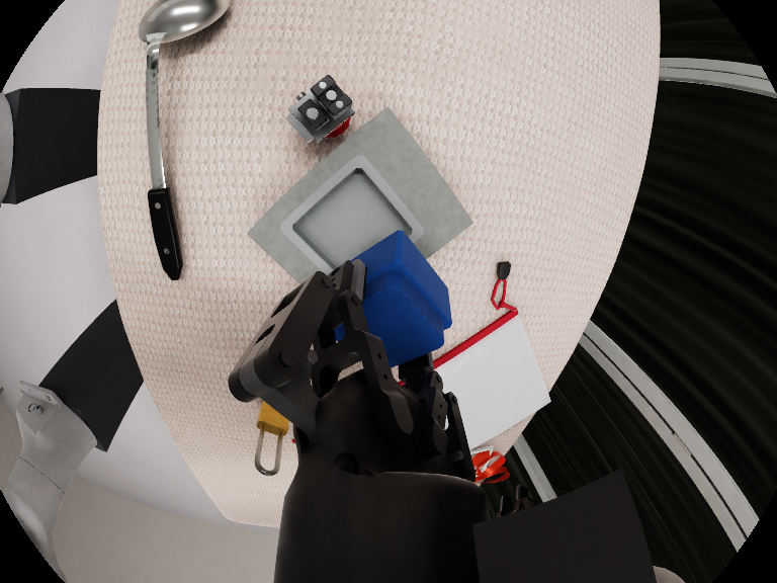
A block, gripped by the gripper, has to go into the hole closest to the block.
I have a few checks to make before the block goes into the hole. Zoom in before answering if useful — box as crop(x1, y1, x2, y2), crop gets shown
crop(170, 120, 460, 410)
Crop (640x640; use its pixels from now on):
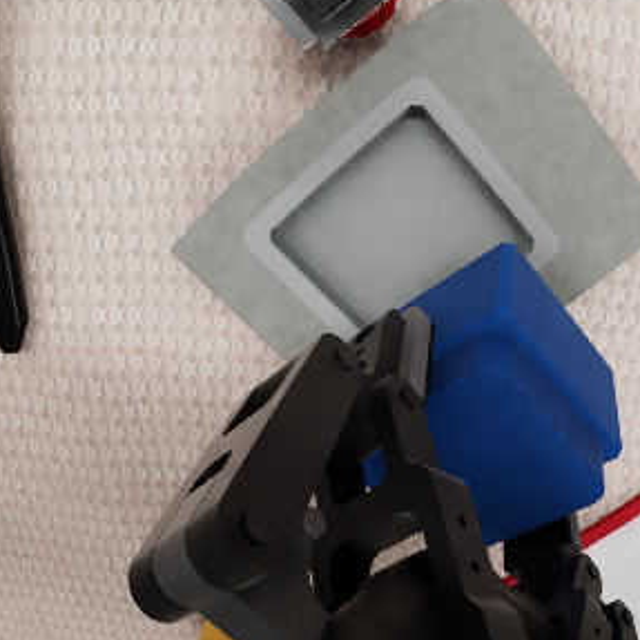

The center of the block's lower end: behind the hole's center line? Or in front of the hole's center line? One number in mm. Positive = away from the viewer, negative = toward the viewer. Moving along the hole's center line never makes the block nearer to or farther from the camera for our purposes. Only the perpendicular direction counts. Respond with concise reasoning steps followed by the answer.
Leading end at (486, 354), hole at (403, 238)
Gap along the axis ≈ 16.6 mm
Pushed straight in, it lands at (478, 333)
Its miss has a component of 110.5 px away from the viewer
Scale that way ≈ 2.85 px/mm
Offset = 110.5 / 2.85 = 38.8 mm
So: 38.8

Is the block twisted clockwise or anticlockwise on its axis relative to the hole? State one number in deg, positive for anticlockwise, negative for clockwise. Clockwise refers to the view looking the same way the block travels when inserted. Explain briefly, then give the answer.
Across its leading end, its midline runs from (414, 395) to (567, 309)
Matched to the hole, that would run from (415, 396) to (566, 308)
So it's rolled about 1° clockwise
So: -1

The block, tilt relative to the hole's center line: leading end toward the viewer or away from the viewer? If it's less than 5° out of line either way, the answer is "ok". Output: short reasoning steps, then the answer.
Leading end at (486, 354)
50 mm back along its center line: (472, 470)
If it were straight, that would be at (515, 442)
The difference has a component of 20.3 px away from the viewer
At about 3.15 px/mm, that's 20.3 / 3.15 = 6.4 mm
Its rear end leans asin(6.4 / 50) = 7° that way, so its leading end points toward the viewer
So: Toward
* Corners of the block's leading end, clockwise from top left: (355, 336), (509, 236), (616, 373), (467, 448)
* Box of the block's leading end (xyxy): [355, 236, 616, 448]
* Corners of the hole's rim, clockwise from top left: (265, 235), (417, 99), (538, 245), (393, 363)
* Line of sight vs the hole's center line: 16°
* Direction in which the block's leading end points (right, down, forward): [0.08, -0.62, 0.78]
